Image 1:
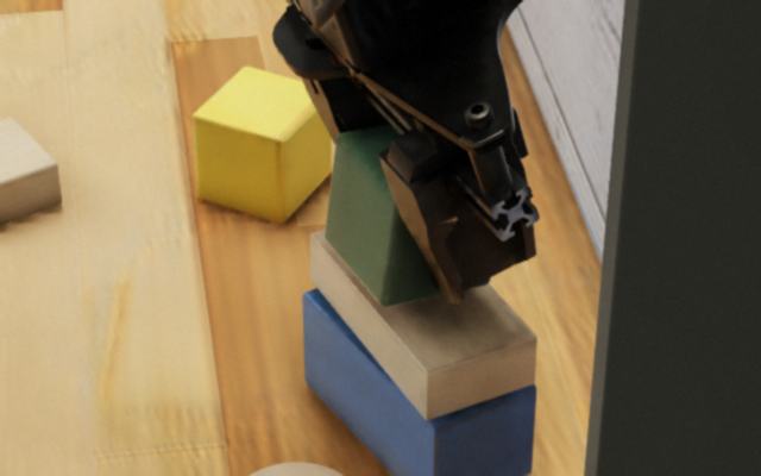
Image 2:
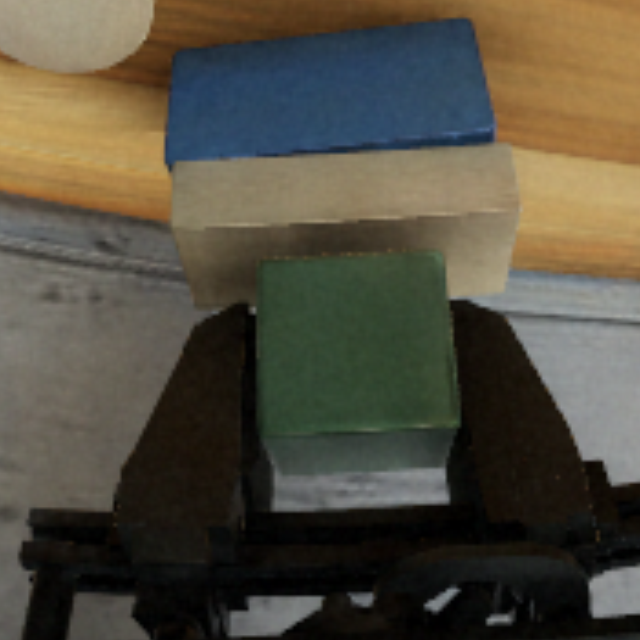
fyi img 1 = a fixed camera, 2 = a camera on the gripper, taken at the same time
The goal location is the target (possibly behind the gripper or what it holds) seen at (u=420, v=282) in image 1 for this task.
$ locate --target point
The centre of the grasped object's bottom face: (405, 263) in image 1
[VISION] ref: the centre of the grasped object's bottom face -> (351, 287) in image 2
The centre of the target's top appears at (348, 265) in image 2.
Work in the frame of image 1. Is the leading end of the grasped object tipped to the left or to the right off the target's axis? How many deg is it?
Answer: 6 degrees left
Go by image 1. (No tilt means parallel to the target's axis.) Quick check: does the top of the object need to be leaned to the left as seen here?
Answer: Yes.
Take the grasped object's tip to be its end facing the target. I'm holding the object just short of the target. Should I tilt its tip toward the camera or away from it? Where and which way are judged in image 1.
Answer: Away from the camera.
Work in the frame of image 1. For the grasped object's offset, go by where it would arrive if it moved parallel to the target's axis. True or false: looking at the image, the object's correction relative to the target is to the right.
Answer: True
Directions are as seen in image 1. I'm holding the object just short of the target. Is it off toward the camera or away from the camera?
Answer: It's off toward the camera.
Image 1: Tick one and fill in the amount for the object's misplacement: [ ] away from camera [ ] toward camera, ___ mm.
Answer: Toward camera, 2 mm
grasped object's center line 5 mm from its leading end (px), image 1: (408, 245)
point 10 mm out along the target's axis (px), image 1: (421, 248)
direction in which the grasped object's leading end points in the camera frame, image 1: [-0.11, 0.83, 0.55]
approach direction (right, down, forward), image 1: [-0.01, 0.81, 0.59]
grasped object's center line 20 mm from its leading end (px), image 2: (357, 396)
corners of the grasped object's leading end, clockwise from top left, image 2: (254, 254), (444, 244), (435, 313), (272, 322)
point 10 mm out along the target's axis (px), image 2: (351, 314)
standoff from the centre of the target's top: 7 mm
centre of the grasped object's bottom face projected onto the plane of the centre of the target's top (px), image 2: (349, 254)
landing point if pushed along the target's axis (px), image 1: (405, 286)
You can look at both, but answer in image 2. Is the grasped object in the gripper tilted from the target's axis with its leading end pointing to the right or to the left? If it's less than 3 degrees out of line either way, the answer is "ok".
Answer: ok
